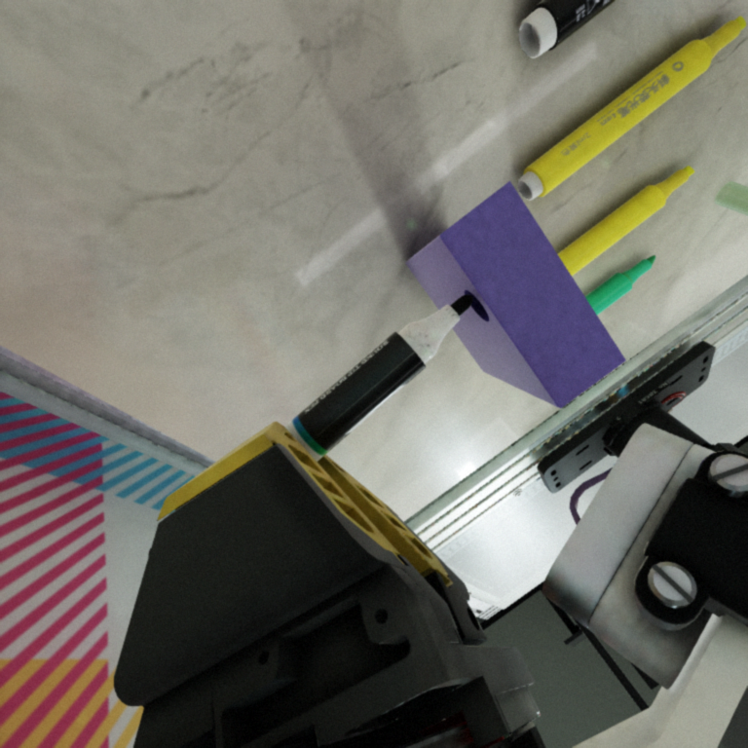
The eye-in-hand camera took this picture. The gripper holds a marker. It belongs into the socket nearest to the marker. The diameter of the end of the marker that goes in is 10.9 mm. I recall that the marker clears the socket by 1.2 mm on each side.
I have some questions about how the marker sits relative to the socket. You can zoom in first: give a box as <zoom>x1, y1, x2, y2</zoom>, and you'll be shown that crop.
<zoom>410, 210, 570, 370</zoom>
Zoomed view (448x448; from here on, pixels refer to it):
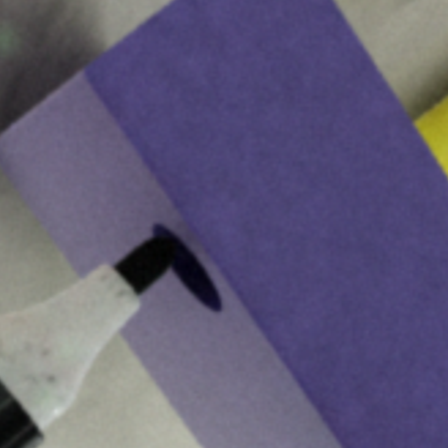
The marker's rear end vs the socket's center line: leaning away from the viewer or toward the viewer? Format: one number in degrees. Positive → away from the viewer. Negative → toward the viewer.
-1.1
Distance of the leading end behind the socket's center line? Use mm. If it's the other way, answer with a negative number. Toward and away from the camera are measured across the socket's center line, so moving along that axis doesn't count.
-7
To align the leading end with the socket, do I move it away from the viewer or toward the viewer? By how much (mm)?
Away, 7 mm
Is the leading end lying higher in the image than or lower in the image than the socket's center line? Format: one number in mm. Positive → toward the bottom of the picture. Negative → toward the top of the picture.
-4
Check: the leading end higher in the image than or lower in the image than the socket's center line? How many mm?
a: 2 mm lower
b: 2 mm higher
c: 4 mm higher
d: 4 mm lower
c
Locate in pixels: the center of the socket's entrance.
x=186, y=268
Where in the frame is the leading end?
x=173, y=240
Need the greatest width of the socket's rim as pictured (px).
110 px
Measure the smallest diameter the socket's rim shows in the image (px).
26 px
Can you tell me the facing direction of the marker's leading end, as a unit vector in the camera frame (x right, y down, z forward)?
[0.76, -0.65, -0.03]
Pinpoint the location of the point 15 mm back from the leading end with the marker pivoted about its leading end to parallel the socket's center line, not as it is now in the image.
x=68, y=320
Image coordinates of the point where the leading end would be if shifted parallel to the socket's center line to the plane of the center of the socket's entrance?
x=180, y=235
